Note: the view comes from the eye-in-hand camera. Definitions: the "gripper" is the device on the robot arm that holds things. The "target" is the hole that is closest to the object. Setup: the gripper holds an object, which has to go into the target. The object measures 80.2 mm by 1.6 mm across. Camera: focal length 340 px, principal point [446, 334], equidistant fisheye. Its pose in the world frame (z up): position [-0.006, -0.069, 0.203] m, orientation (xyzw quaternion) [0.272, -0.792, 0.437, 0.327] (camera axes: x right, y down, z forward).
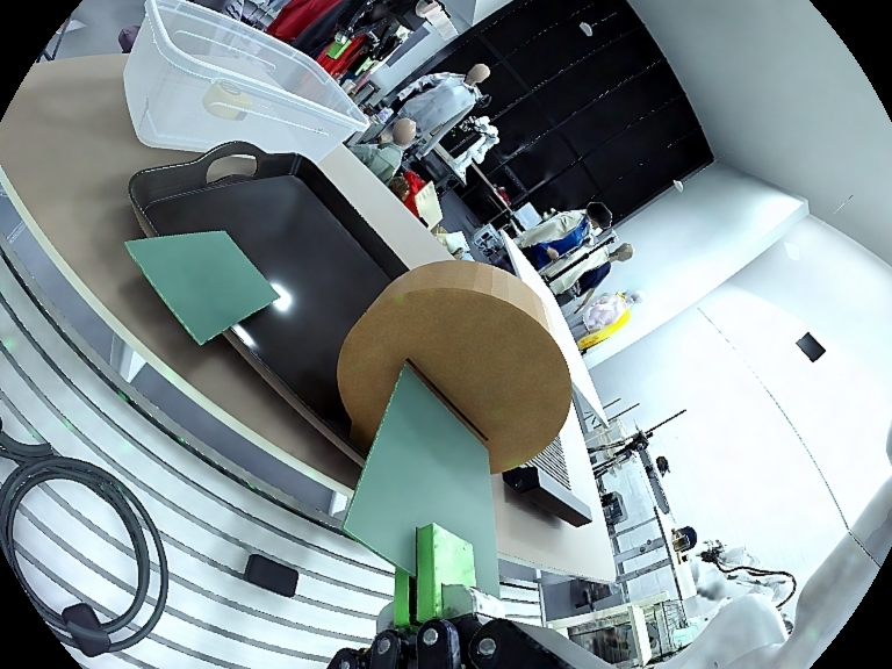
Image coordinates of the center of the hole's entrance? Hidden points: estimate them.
[450, 403]
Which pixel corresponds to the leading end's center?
[448, 410]
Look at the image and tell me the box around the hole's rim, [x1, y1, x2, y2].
[405, 357, 489, 441]
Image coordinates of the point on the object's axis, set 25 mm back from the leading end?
[446, 434]
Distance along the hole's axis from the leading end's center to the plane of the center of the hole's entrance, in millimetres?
8 mm
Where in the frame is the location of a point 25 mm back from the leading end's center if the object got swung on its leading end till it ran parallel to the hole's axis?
[441, 439]
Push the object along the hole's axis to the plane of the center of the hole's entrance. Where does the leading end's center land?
[449, 402]
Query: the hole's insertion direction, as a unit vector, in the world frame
[0.00, -1.00, 0.00]
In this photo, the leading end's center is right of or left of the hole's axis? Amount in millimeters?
0 mm
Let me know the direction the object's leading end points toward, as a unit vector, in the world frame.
[-0.07, -0.98, -0.19]
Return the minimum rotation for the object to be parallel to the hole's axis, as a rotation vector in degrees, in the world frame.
[-11, 0, 4]
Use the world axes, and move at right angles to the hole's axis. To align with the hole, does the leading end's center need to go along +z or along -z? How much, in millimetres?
0 mm
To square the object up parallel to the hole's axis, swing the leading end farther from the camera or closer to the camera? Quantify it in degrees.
11° closer
